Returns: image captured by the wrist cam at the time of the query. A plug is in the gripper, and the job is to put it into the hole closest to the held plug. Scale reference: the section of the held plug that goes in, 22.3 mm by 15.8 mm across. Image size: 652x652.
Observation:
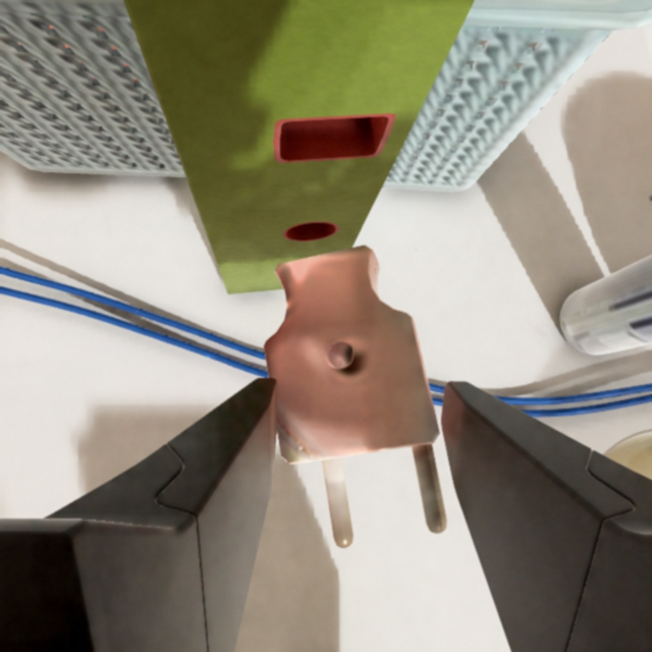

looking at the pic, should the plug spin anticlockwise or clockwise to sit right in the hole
clockwise
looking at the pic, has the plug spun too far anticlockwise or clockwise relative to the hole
anticlockwise
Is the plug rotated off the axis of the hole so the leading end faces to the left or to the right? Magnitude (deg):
Left, 1°
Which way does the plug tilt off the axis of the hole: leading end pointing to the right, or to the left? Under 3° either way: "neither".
neither
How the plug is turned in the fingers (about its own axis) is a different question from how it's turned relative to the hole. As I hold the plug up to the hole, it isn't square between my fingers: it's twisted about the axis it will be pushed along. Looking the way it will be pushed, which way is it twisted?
Counterclockwise
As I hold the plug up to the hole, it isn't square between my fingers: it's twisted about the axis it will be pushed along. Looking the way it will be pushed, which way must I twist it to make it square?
Clockwise
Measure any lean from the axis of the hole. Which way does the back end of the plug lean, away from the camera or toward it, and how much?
Toward the camera, 7 degrees.
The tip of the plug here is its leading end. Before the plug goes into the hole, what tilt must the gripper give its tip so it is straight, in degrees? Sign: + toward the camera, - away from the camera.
+7°
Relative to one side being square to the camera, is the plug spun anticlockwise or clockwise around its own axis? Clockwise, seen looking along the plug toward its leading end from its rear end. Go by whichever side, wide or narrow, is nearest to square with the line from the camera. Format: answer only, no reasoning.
Anticlockwise
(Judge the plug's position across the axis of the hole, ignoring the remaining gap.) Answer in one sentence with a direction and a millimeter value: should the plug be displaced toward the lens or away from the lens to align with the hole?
It should be displaced 3.0 mm toward the lens.
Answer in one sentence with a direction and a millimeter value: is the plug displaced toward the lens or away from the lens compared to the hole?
It is displaced 3.0 mm away from the lens.
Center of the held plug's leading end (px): [327, 263]
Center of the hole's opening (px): [331, 139]
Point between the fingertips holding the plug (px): [350, 403]
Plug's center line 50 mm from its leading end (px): [362, 493]
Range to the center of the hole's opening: 12.7 cm
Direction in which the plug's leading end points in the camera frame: [-0.14, -0.95, 0.27]
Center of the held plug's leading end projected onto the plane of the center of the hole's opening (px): [313, 149]
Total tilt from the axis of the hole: 7°
